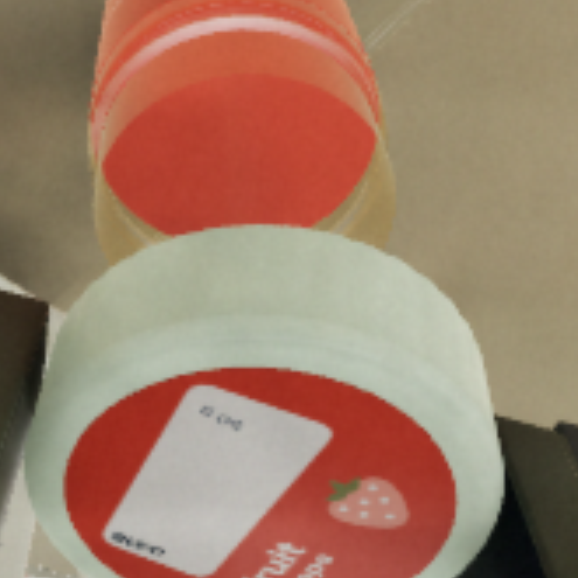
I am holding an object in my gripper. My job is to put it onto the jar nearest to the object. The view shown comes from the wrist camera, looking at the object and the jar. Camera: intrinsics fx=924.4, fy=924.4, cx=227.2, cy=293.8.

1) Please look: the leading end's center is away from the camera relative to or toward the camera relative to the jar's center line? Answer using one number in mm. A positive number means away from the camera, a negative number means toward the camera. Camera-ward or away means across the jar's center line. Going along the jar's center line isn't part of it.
4.4

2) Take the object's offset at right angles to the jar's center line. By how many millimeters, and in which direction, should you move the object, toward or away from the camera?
4.4 mm toward the camera

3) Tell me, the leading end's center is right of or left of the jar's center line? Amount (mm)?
left, 0.6 mm

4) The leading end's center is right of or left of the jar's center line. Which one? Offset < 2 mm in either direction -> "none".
none

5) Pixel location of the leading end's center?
[264, 399]

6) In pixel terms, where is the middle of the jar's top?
[245, 216]

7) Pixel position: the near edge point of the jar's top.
[228, 75]

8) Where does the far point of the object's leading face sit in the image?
[281, 531]

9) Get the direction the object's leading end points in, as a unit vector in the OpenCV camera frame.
[0.06, -0.63, 0.78]

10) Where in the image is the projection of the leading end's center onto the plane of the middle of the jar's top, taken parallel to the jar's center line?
[244, 239]

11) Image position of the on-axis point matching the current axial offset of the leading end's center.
[265, 373]

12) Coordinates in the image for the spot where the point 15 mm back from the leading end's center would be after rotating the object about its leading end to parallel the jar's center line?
[275, 490]
